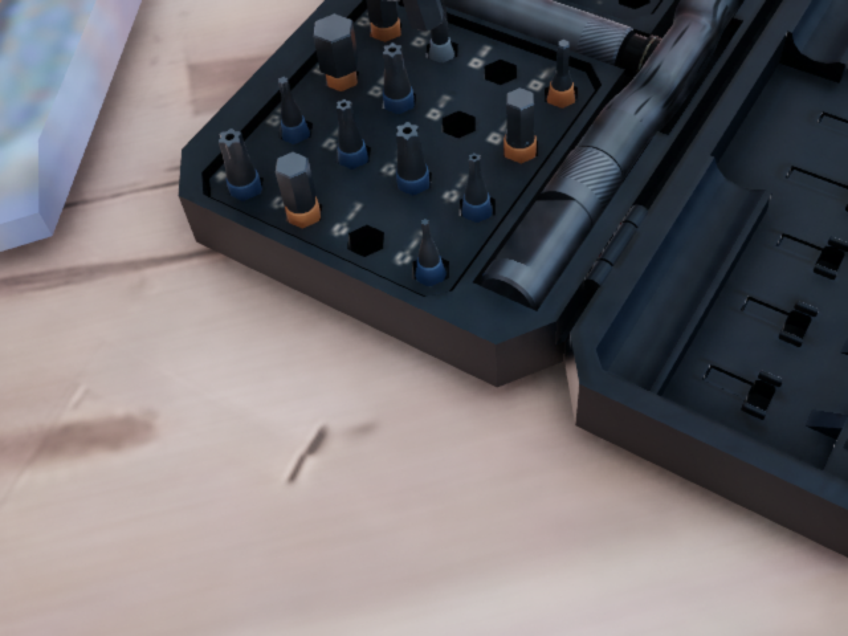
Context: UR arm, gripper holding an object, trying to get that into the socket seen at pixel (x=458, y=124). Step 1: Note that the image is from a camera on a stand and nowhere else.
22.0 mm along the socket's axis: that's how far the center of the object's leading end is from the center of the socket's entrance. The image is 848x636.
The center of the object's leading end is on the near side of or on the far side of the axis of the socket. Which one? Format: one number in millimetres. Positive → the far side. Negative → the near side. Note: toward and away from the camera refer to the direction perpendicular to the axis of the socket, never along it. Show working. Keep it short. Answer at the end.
Bottom at (428, 22), socket at (458, 124)
Gap along the axis ≈ 22.0 mm
Pushed straight in, it lands at (435, 102)
Its miss has a component of 24.4 px to the far side
Scale that way ≈ 3.35 px/mm
Offset = 24.4 / 3.35 = 7.3 mm
Answer: 7.3

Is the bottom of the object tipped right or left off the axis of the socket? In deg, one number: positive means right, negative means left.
11

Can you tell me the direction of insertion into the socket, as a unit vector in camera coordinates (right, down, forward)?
[0.07, 0.57, 0.82]

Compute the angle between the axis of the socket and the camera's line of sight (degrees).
45 deg
